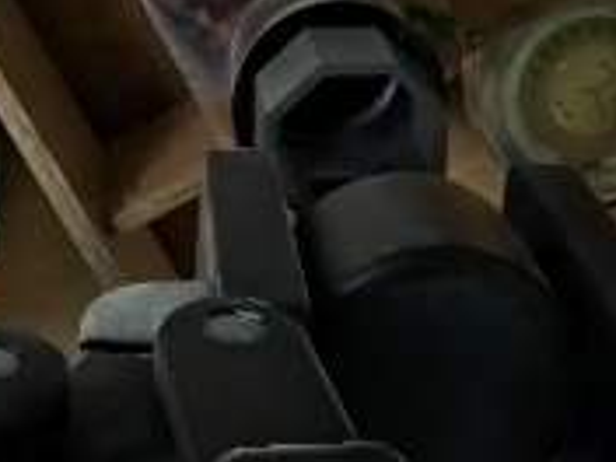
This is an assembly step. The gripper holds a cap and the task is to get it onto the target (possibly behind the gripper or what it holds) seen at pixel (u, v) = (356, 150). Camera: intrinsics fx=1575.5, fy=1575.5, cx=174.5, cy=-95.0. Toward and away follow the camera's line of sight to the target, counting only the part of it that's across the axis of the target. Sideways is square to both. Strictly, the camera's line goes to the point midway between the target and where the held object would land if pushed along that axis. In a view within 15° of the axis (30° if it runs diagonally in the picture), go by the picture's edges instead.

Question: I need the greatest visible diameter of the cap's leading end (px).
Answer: 268
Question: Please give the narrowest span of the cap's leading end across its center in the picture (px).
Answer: 244
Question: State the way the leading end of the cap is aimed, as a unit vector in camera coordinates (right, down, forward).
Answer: [-0.04, -0.22, 0.97]
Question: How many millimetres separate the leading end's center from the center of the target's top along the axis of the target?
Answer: 22.7 mm
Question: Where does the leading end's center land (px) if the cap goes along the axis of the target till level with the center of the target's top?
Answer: x=363, y=207
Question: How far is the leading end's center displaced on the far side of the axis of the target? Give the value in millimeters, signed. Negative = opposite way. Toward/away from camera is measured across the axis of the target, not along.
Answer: 6.7
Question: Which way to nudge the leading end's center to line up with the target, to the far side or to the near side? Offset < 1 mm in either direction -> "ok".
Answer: near side
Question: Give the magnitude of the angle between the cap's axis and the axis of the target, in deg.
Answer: 1
